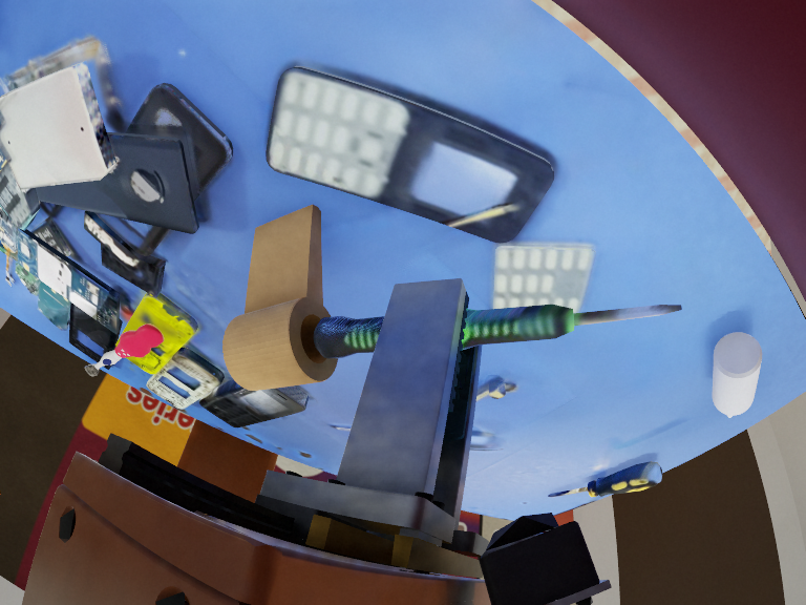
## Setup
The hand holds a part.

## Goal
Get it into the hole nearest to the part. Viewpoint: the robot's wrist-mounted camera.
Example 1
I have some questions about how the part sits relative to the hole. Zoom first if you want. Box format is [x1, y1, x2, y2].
[260, 260, 380, 380]
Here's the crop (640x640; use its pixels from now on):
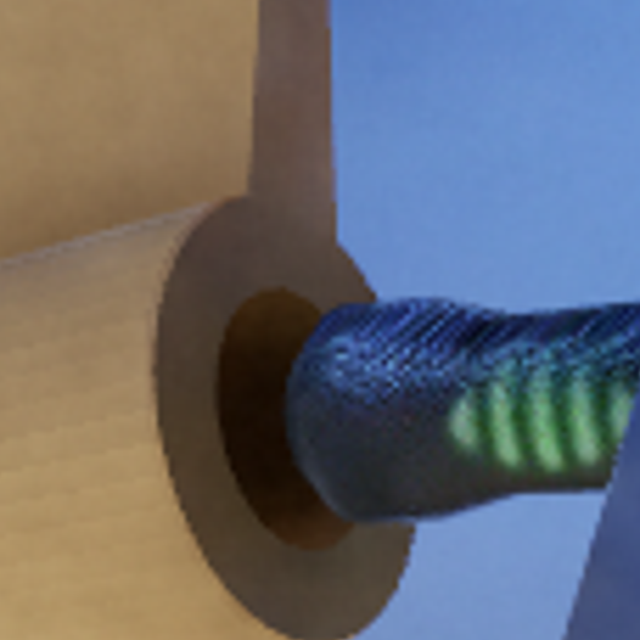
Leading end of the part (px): (326, 415)
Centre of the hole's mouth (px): (297, 418)
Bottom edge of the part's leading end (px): (336, 508)
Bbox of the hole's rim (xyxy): [215, 288, 371, 550]
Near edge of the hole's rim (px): (220, 434)
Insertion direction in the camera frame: [-0.91, 0.21, 0.36]
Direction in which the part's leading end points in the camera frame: [-0.93, 0.09, 0.36]
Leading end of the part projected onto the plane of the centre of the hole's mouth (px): (301, 420)
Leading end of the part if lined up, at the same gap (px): (321, 413)

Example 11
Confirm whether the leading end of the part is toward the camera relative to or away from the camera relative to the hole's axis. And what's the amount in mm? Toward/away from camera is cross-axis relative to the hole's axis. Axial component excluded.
Away, 1 mm

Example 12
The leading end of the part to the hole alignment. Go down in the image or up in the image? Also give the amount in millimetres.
0 mm
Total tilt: 7°
